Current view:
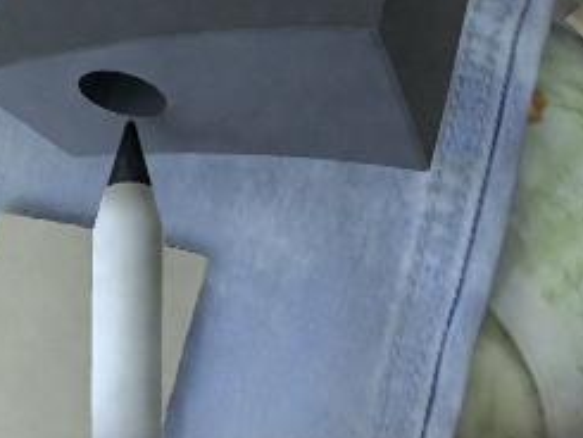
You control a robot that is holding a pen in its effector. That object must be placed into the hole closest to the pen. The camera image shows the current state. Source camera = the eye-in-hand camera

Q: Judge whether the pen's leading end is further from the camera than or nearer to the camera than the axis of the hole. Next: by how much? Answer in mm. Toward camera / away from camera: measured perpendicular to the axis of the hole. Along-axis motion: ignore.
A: 3.6 mm further
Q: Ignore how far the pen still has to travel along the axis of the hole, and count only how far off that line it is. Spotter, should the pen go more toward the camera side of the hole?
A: Yes
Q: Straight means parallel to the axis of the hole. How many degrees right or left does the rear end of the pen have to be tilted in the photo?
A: 15.9° left.
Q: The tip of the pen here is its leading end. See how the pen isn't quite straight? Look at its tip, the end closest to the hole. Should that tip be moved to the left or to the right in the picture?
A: Right
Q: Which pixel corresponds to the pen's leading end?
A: (130, 118)
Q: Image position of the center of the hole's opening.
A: (122, 94)
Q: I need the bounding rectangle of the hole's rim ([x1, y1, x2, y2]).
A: [78, 70, 166, 117]
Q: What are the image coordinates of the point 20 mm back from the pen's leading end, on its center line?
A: (128, 242)
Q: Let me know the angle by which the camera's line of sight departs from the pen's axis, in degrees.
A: 62.4
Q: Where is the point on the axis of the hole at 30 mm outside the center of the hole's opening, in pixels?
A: (54, 283)
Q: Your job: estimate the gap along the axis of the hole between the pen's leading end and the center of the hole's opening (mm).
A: 1.6
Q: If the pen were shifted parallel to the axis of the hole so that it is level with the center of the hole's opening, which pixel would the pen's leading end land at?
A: (134, 109)
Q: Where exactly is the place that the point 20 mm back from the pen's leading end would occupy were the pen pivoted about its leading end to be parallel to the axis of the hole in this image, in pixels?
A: (88, 237)
